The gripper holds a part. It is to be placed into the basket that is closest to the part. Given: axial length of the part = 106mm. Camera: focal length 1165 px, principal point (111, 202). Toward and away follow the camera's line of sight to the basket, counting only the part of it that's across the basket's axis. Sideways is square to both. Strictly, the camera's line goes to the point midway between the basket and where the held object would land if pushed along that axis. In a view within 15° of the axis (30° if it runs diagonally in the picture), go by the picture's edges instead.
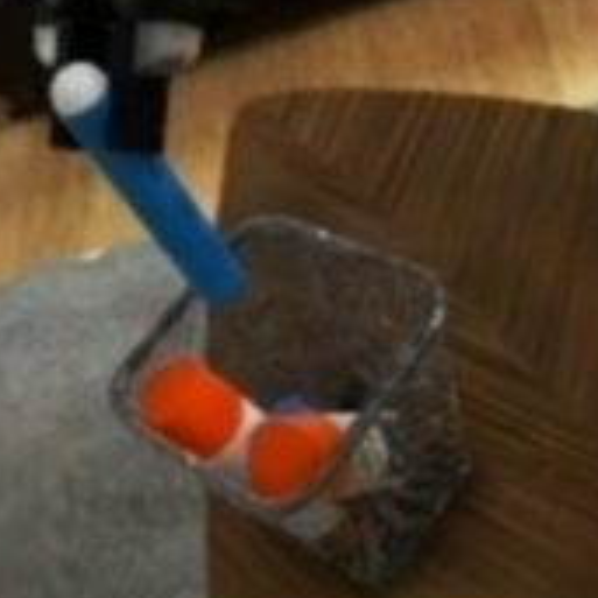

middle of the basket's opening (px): (266, 348)
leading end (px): (221, 284)
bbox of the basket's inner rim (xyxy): [102, 212, 448, 516]
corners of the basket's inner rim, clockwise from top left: (252, 212), (448, 291), (283, 516), (102, 398)
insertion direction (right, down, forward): [0.47, 0.62, 0.64]
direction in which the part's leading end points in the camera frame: [0.48, 0.61, 0.63]
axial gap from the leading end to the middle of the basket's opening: 20.4 mm
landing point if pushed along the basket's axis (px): (244, 317)
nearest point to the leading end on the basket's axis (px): (242, 314)
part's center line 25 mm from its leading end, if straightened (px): (190, 241)
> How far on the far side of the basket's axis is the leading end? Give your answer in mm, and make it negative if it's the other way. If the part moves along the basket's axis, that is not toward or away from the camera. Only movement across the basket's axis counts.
17.1
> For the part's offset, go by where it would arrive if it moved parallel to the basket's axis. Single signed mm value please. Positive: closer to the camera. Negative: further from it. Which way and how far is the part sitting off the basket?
-17.1
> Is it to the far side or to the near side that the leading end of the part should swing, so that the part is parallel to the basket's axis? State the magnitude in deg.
0.4 degrees to the far side
